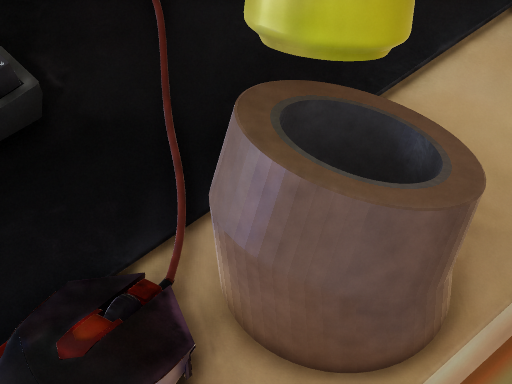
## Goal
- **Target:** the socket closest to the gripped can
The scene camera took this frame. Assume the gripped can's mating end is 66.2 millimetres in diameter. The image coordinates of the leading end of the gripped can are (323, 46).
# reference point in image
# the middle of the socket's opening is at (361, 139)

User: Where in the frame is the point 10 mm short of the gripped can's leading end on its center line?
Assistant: (326, 21)
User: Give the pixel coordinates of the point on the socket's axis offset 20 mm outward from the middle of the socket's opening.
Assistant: (376, 94)
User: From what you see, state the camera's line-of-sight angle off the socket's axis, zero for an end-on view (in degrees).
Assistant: 66.7
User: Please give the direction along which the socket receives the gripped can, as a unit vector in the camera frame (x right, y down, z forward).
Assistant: [-0.27, 0.85, 0.45]
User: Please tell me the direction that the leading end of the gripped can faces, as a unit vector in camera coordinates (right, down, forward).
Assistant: [-0.11, 0.94, 0.32]
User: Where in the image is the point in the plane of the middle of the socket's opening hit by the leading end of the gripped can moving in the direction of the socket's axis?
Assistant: (304, 107)
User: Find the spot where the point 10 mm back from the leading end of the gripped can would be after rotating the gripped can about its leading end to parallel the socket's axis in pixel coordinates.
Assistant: (331, 23)
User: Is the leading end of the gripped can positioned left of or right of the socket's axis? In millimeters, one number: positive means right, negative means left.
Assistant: -25.8
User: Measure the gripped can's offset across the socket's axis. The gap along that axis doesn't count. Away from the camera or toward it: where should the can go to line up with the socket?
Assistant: Toward it
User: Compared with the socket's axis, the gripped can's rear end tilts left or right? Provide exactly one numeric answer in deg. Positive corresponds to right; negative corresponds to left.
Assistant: -10.5
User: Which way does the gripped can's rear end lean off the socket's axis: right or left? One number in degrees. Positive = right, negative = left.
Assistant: -10.5
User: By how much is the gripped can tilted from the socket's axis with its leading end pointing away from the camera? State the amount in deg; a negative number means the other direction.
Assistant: -7.2
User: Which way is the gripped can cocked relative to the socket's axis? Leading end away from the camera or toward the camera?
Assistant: Toward
